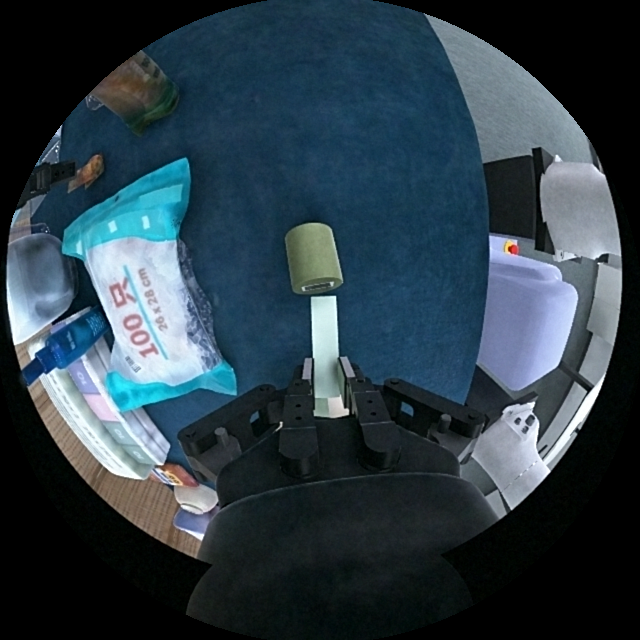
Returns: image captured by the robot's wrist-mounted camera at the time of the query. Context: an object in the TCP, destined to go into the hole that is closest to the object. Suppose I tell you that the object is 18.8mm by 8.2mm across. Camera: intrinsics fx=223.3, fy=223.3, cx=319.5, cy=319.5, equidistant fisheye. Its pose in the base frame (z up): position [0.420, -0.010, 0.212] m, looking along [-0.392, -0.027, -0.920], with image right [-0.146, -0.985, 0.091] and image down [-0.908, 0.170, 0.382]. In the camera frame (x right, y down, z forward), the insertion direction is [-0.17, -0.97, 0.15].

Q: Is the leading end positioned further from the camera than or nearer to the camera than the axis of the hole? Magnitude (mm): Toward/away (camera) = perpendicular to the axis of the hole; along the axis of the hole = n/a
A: Unclear from this view: probably between 5 mm nearer and 6 mm further. A closer look or another angle would help.
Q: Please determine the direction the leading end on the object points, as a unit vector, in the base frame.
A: [0.85, -0.14, -0.51]
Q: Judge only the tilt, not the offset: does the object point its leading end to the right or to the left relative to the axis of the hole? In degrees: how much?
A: Right, 8°
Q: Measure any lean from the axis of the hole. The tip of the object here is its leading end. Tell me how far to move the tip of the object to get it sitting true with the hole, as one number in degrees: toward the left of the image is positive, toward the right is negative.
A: 8°
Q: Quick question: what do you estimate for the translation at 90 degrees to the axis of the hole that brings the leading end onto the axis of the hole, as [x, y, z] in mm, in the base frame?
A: [2.0, 2.7, 3.3]
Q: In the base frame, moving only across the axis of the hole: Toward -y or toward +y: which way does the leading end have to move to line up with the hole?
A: +y
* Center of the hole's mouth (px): [317, 286]
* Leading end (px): [323, 297]
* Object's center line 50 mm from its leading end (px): [325, 362]
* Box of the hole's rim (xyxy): [304, 282, 331, 290]
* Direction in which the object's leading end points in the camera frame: [-0.04, -0.99, 0.14]
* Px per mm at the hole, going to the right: 1.3
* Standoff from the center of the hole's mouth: 9 mm
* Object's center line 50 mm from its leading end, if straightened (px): [334, 362]
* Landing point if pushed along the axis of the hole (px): [321, 287]
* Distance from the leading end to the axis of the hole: 5 mm
